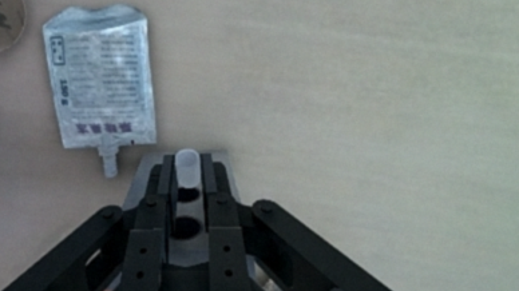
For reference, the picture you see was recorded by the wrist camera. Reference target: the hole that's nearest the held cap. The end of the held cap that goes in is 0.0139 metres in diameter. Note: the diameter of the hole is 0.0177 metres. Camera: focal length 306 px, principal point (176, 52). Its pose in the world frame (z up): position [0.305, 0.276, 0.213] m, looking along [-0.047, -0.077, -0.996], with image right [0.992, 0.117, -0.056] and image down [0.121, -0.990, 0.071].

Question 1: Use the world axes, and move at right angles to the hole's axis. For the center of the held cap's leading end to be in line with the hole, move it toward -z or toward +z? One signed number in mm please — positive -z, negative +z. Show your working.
Move to the right ≈ -2.8 mm, along [0.98, 0.19, -0.06]
Move further from the camera ≈ 8.7 mm, along [-0.06, -0.01, -1.00]
z: -2.8 × -0.06 + 8.7 × -1.0 = -8.5 mm
Answer: 8.5

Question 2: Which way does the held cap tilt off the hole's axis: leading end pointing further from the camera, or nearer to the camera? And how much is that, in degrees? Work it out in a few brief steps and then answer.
If it were straight, the held cap would be seen about 63° from end-on
It's seen about 40° from end-on
Its rear end leans 63 - 40 = 23° nearer to the camera, so its leading end points further from the camera
Answer: Further, 23°

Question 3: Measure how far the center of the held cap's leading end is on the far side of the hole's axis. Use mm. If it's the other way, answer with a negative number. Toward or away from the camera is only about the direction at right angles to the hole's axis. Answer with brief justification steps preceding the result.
Leading end at (189, 179), hole at (185, 194)
Gap along the axis ≈ 13.6 mm
Pushed straight in, it lands at (190, 201)
Its miss has a component of 7.8 px nearer to the camera
Scale that way ≈ 0.9 px/mm
Offset = 7.8 / 0.9 = 8.7 mm
Answer: -8.7

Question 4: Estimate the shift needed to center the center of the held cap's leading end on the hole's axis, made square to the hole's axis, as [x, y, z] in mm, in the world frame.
[-3.2, -0.6, -8.5]

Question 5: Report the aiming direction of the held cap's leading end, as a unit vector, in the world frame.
[0.17, -0.90, -0.40]
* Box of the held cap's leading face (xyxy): [177, 170, 200, 189]
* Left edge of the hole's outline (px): (171, 195)
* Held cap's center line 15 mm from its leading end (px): (187, 161)
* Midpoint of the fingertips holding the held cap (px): (188, 175)
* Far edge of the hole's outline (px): (185, 187)
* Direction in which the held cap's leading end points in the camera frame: [0.08, 0.88, 0.46]
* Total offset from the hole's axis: 9.2 mm
